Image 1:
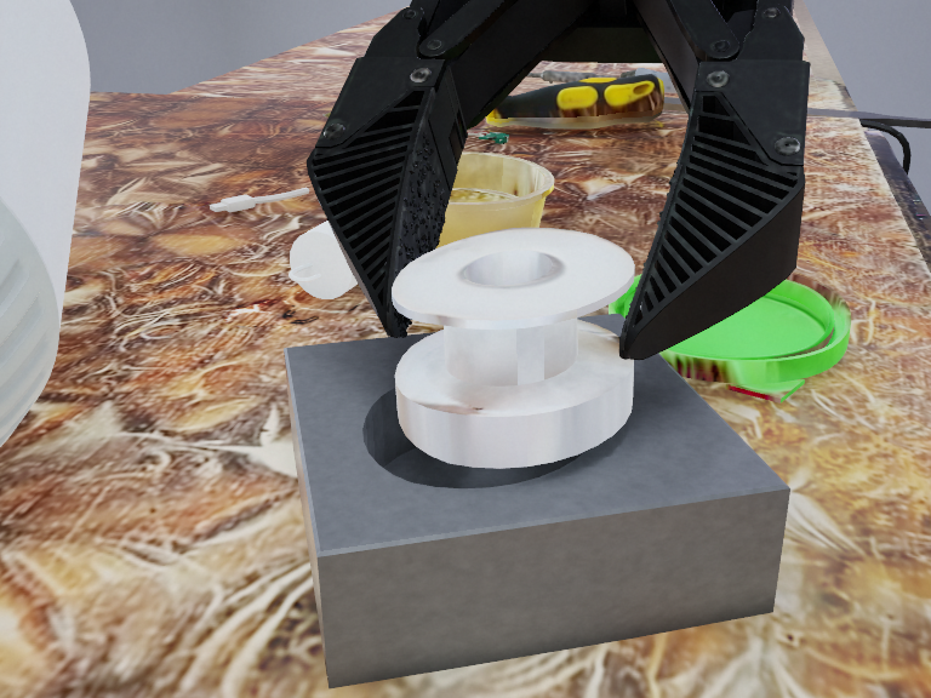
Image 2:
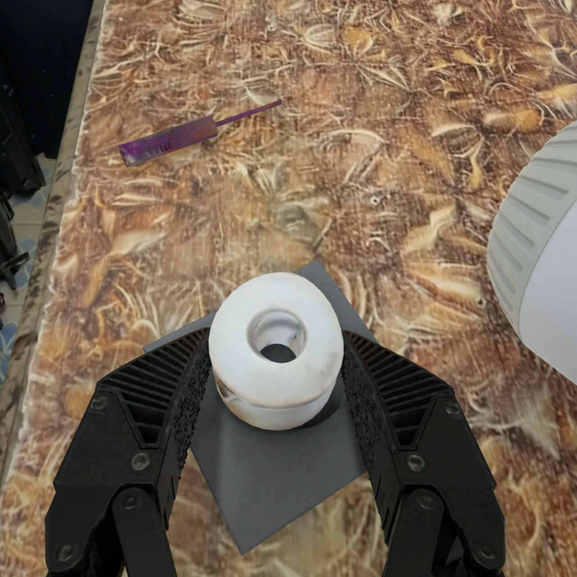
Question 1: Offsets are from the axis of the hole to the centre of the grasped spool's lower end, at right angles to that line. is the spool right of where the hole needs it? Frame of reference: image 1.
yes
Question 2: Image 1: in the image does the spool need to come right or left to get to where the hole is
left
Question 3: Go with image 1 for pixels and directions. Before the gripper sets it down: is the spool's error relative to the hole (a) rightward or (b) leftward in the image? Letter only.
a
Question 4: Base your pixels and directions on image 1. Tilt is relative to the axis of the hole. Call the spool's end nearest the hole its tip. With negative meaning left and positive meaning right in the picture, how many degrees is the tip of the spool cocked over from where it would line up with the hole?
2°
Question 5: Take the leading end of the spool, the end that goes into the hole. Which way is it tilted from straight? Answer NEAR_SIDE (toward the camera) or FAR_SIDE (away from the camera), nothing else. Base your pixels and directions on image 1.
FAR_SIDE
